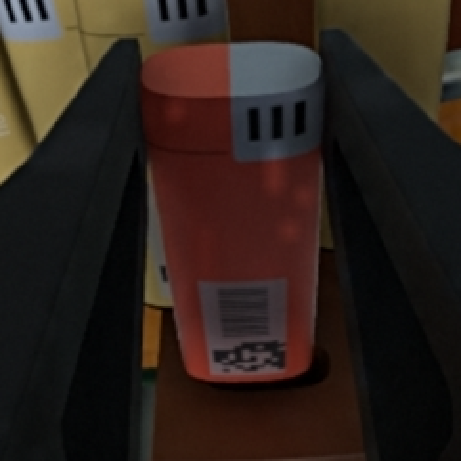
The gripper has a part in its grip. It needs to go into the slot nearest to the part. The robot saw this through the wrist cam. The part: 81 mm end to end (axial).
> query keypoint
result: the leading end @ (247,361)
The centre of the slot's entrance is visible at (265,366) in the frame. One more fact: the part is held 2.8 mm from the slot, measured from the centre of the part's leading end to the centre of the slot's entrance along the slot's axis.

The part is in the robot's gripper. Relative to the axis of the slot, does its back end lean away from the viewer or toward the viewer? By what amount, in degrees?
6° toward
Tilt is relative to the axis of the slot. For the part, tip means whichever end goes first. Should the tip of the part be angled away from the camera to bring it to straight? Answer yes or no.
no
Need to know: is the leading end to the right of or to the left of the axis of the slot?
left
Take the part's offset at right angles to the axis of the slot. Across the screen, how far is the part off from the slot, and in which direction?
3.4 mm to the left
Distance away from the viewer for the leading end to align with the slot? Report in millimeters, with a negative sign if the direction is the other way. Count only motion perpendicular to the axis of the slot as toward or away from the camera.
0.3
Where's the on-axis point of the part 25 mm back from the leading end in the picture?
(244,297)
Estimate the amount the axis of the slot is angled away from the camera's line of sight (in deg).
34
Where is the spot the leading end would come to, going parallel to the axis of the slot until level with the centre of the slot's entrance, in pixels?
(248,368)
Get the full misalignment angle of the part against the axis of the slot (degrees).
6
